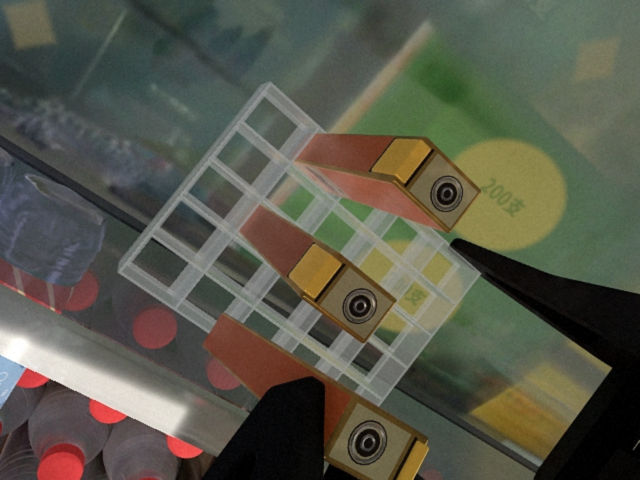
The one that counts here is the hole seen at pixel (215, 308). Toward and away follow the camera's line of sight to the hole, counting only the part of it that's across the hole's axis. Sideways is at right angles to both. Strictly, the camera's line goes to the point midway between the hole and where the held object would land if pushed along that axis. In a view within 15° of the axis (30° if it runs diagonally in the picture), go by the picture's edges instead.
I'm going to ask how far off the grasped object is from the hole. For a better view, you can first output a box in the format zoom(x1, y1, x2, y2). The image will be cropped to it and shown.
zoom(130, 250, 350, 470)
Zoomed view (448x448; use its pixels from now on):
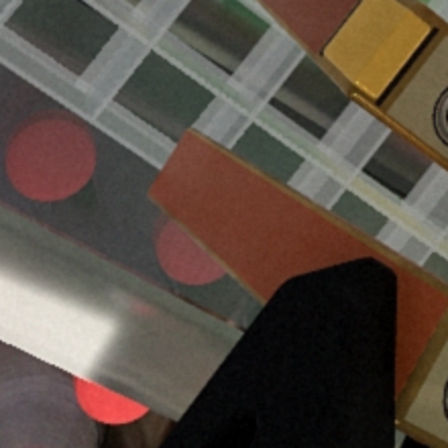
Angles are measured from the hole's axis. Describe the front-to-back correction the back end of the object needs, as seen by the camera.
Leaning away from the camera
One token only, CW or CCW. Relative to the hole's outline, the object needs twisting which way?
CW
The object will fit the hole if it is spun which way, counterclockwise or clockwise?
clockwise
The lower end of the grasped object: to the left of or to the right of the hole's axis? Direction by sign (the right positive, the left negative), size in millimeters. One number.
1.6
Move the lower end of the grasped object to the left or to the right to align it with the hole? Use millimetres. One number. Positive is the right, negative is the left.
-1.6
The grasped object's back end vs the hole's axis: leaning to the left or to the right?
Right
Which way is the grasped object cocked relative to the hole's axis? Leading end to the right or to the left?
Left
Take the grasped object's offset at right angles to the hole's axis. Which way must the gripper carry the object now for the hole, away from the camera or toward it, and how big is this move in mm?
Toward the camera, 8.3 mm.
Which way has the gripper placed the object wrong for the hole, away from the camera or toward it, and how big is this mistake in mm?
Away from the camera, 8.3 mm.
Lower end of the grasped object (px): (216, 188)
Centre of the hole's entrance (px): (173, 119)
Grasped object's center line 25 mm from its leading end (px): (274, 231)
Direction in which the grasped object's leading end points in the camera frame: [-0.42, -0.05, 0.91]
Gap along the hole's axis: 11.3 mm
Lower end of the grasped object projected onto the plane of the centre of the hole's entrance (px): (204, 162)
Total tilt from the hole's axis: 11°
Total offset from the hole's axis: 8.4 mm
